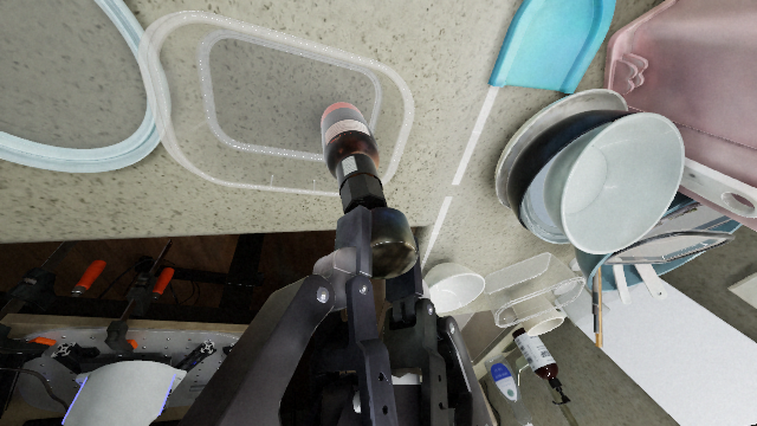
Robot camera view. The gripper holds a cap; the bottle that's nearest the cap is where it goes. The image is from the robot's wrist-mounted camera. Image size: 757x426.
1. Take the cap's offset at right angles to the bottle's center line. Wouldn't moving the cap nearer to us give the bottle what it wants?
Yes
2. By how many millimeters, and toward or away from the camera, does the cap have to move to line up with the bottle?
4.2 mm toward the camera.
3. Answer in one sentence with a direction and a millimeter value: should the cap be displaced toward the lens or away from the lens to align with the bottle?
It should be displaced 4.2 mm toward the lens.
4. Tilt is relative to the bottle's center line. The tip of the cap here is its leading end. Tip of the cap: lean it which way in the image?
Left
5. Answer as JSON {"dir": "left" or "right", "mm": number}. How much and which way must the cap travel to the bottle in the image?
{"dir": "left", "mm": 4.7}
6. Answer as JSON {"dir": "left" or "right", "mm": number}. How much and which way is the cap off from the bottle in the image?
{"dir": "right", "mm": 4.7}
